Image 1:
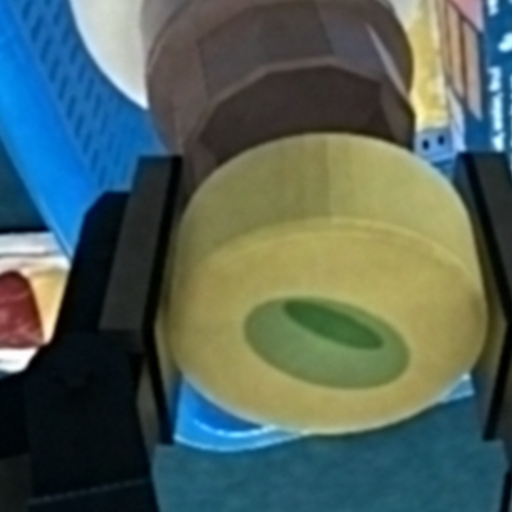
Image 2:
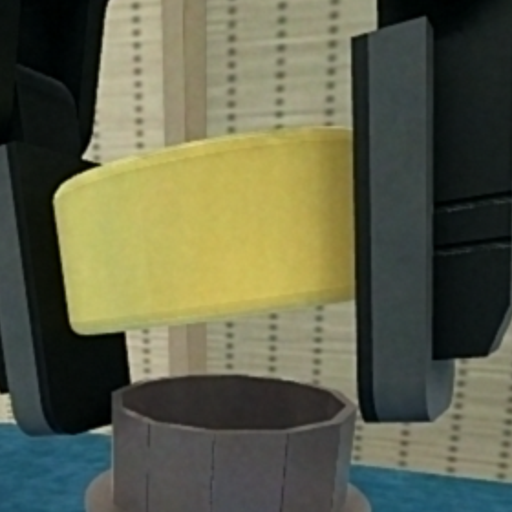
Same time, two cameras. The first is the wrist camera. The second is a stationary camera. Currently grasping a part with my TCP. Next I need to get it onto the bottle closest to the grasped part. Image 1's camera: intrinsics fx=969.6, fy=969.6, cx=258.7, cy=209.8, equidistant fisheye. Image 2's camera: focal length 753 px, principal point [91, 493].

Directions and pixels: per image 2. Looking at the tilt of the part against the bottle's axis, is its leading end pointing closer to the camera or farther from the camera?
Closer

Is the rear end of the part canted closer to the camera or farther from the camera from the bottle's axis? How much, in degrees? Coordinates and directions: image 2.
Farther, 7°

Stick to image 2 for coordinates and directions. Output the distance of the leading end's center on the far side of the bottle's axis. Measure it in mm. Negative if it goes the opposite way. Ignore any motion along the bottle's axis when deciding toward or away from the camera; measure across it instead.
-5.6

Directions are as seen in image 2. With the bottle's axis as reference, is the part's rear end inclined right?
No

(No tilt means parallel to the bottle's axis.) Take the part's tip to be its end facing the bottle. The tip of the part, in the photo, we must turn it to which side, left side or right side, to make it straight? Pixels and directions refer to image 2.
left

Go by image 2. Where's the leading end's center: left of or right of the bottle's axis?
Left
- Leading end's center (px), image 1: [324, 245]
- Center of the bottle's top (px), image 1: [302, 155]
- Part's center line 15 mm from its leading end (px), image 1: [327, 327]
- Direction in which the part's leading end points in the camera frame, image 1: [0.02, -0.67, 0.75]
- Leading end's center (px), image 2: [224, 315]
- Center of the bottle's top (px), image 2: [230, 399]
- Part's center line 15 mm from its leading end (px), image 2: [213, 193]
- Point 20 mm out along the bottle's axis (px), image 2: [238, 252]
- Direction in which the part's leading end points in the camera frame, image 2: [0.13, 0.96, 0.23]
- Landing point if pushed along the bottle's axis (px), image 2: [219, 408]
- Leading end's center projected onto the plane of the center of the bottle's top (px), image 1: [307, 183]

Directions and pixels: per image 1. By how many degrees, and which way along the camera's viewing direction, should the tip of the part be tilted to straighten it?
5° toward the camera
